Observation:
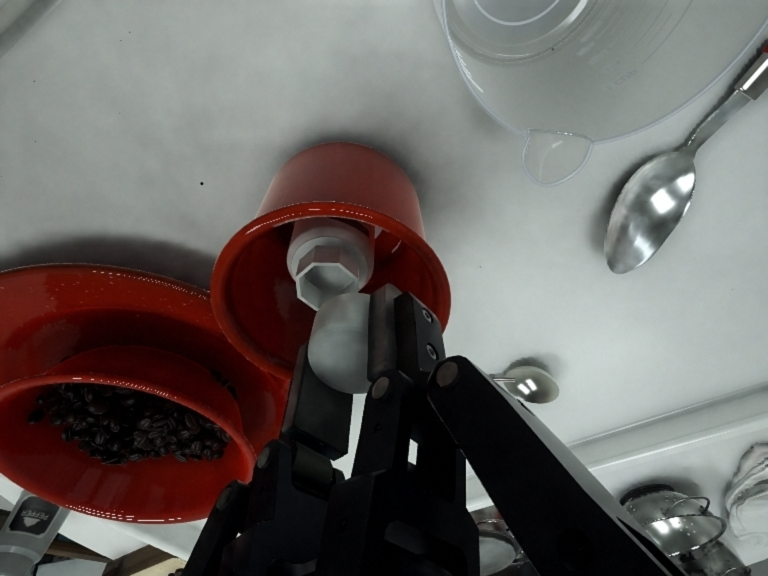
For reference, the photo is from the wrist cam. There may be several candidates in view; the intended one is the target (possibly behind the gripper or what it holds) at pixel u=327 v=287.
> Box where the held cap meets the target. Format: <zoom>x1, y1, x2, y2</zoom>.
<zoom>270, 200, 520, 450</zoom>
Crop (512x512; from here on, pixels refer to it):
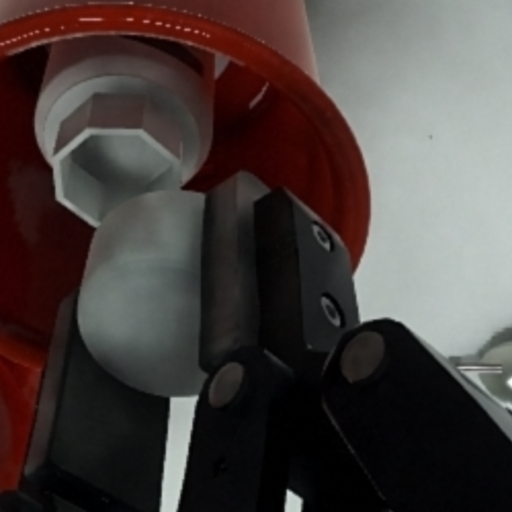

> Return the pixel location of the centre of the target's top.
(118, 180)

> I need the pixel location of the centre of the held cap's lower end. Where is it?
(183, 269)

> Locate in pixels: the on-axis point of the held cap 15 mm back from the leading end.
(169, 331)

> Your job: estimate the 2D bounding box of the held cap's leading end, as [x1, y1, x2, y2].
[89, 190, 279, 341]

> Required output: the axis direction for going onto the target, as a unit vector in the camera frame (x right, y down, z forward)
[-0.02, -0.61, 0.79]

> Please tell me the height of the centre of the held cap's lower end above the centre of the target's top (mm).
29.3 mm

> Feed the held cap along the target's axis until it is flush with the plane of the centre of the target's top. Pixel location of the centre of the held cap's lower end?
(188, 164)

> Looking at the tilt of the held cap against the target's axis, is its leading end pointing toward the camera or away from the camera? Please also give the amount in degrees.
Away, 3.9°

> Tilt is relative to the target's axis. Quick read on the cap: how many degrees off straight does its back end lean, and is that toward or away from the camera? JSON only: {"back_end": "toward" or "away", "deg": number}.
{"back_end": "toward", "deg": 3.9}

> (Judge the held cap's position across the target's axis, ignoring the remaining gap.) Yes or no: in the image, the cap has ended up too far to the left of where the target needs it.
No

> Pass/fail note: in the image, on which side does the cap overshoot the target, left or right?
Right

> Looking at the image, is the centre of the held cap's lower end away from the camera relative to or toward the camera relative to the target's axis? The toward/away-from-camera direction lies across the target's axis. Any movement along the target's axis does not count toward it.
Toward

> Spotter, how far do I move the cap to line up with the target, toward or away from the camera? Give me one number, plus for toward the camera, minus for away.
-5.3 mm

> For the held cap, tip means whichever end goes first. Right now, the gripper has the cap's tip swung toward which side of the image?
Right

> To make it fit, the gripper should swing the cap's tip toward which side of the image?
Left
